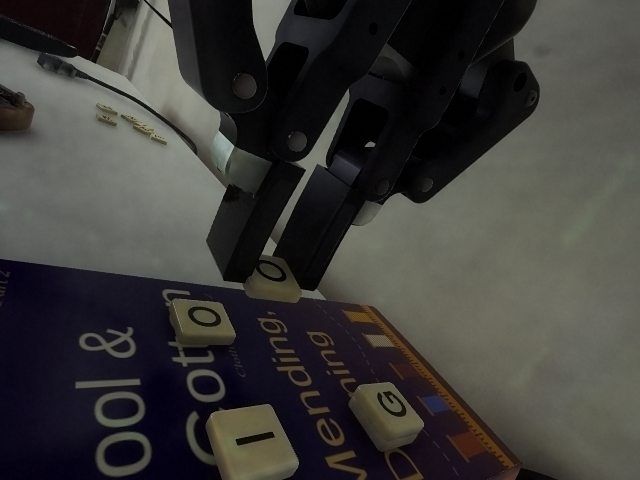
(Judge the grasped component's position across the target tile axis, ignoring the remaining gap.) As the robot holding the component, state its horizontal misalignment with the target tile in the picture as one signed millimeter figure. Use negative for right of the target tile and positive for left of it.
-12.9 mm
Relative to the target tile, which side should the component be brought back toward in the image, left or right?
Left
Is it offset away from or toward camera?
Toward
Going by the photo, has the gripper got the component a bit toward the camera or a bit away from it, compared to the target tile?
A bit toward the camera, 1.9 mm.
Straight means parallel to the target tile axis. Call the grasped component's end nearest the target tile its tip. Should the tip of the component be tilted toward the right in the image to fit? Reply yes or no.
yes
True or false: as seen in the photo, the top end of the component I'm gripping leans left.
False
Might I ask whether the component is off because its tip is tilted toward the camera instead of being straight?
No
